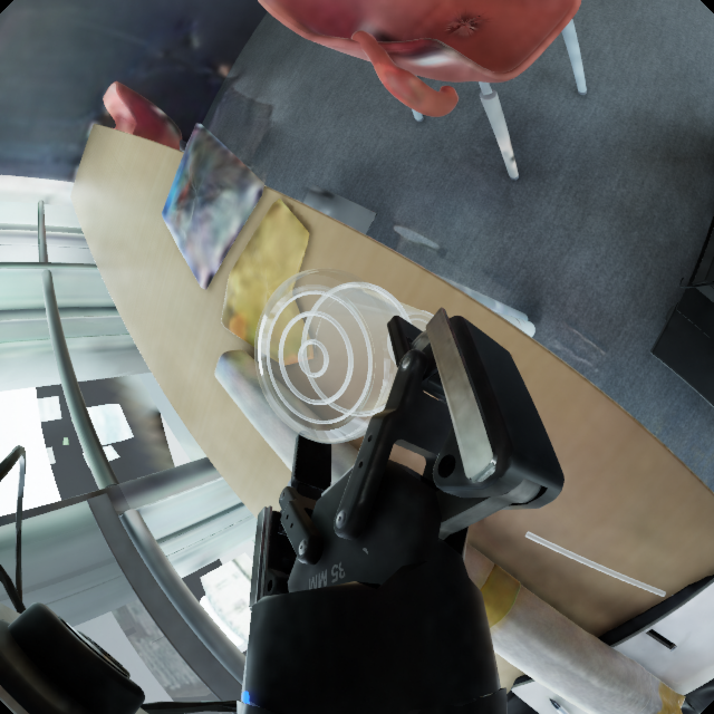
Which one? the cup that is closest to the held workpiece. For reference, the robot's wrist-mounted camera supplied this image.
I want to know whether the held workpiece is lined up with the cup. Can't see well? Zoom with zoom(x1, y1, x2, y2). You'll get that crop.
zoom(200, 210, 520, 530)
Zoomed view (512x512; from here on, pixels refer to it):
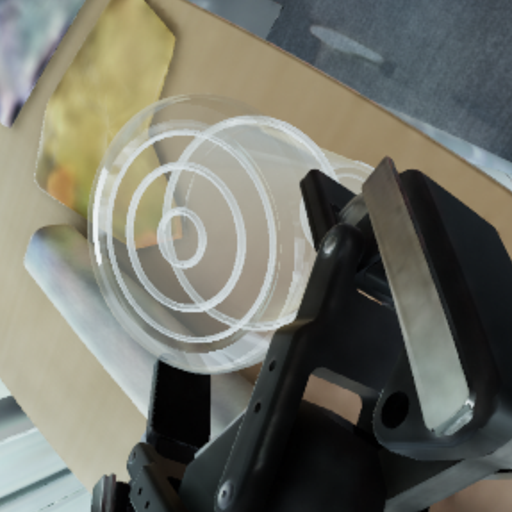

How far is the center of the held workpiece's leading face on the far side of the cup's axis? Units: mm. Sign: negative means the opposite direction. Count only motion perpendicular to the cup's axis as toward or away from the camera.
-11

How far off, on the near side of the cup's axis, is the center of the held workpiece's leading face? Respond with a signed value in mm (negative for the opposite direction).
11

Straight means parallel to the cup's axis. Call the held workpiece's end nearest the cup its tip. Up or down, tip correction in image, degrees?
Down 2°

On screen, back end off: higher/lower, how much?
Lower, 2°

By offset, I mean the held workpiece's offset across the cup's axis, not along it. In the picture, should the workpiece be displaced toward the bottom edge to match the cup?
No

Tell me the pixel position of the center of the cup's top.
(243, 224)

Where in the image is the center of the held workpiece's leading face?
(195, 235)

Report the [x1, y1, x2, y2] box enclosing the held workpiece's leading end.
[100, 93, 324, 370]

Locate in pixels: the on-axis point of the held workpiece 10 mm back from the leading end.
(177, 238)

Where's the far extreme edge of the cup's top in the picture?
(162, 234)

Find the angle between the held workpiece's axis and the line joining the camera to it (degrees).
38°

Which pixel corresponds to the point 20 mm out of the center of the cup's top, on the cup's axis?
(215, 227)

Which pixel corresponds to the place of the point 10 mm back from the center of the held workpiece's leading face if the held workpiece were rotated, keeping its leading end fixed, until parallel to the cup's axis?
(177, 237)

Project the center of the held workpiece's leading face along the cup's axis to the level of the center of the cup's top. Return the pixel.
(266, 226)

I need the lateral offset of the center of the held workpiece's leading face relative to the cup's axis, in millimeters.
11 mm
